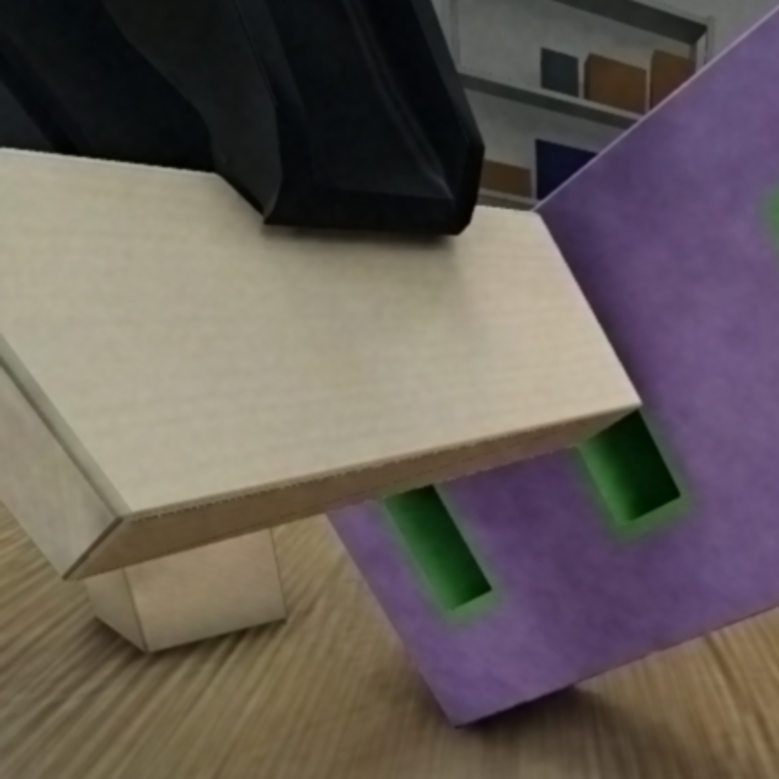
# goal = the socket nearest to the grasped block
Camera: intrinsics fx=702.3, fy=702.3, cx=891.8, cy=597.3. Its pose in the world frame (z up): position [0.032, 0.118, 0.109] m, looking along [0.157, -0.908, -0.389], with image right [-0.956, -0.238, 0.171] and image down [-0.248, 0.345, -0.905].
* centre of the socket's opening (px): [610, 436]
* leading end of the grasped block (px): [561, 334]
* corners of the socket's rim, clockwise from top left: [540, 377], [602, 336], [681, 496], [618, 527]
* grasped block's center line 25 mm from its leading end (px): [406, 346]
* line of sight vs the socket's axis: 40°
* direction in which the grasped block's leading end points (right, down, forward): [0.33, -0.38, 0.86]
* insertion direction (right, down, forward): [0.32, -0.32, 0.89]
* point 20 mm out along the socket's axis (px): [525, 451]
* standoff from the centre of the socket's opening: 17.4 mm
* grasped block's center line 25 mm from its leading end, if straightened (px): [404, 332]
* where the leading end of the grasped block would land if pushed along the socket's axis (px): [636, 335]
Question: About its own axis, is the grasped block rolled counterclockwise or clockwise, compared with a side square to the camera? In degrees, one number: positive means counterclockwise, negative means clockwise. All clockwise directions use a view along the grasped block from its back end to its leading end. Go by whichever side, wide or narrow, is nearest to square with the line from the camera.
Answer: 23
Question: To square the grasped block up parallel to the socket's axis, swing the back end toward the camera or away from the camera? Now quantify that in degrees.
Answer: toward, 1°
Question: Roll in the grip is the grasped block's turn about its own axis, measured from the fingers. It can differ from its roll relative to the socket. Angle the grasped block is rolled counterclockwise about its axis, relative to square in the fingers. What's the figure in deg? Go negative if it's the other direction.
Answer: -2
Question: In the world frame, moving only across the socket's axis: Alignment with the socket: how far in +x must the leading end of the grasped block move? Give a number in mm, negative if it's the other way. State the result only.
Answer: 4.9
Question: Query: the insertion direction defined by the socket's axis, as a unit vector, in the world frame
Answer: [-0.08, -1.00, 0.00]
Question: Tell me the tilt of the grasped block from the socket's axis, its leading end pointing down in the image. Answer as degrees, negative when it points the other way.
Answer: -4
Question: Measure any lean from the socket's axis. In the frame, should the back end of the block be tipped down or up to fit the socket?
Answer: up
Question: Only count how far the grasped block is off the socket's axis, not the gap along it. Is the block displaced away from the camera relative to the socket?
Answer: No
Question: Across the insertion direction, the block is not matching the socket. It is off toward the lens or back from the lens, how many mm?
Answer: Toward the lens, 9.6 mm.
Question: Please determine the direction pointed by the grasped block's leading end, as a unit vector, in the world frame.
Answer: [-0.08, -0.99, 0.07]
